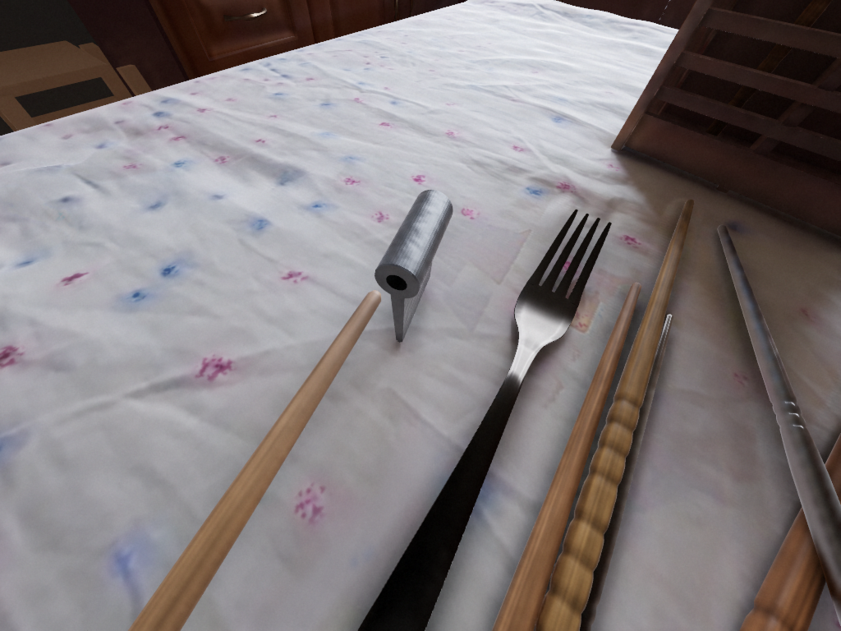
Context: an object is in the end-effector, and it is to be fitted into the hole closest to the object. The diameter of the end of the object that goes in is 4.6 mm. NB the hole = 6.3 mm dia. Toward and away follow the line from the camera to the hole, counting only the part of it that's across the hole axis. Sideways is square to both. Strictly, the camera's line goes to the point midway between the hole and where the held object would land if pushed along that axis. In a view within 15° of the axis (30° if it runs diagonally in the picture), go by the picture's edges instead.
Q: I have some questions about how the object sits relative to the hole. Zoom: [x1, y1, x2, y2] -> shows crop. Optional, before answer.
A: [280, 200, 460, 380]
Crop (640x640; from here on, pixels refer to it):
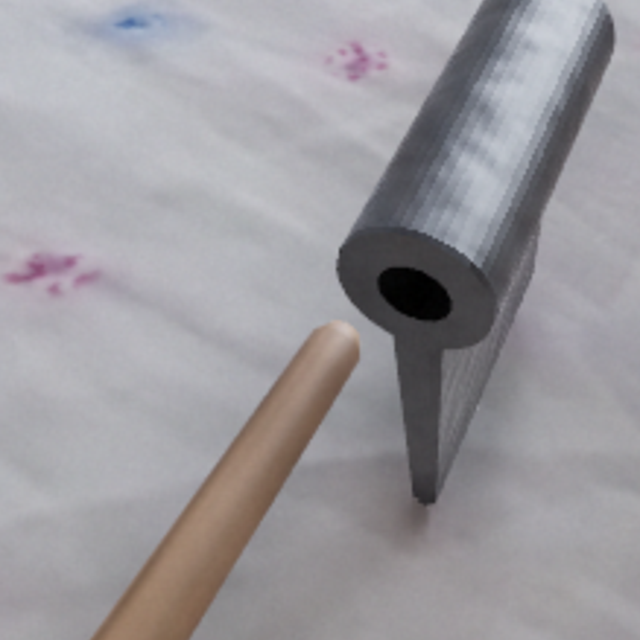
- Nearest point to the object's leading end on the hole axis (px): (373, 376)
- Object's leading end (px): (345, 331)
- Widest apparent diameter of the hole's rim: 80 px
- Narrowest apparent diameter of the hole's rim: 46 px
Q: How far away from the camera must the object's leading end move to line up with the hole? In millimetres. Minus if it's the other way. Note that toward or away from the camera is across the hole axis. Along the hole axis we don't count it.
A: 3.8
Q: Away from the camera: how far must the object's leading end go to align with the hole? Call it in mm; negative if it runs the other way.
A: 3.8
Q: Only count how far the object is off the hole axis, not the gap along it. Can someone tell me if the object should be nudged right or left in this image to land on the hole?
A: It should be nudged right.
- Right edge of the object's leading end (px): (369, 346)
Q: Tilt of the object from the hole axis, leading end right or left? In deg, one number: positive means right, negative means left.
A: 4
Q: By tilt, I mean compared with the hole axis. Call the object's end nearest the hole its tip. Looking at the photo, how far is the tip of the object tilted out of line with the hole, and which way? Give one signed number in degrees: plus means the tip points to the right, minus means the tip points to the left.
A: 4°
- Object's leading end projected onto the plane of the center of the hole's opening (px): (389, 248)
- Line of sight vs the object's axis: 59 degrees
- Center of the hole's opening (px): (414, 294)
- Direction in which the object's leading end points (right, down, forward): [0.39, -0.76, 0.52]
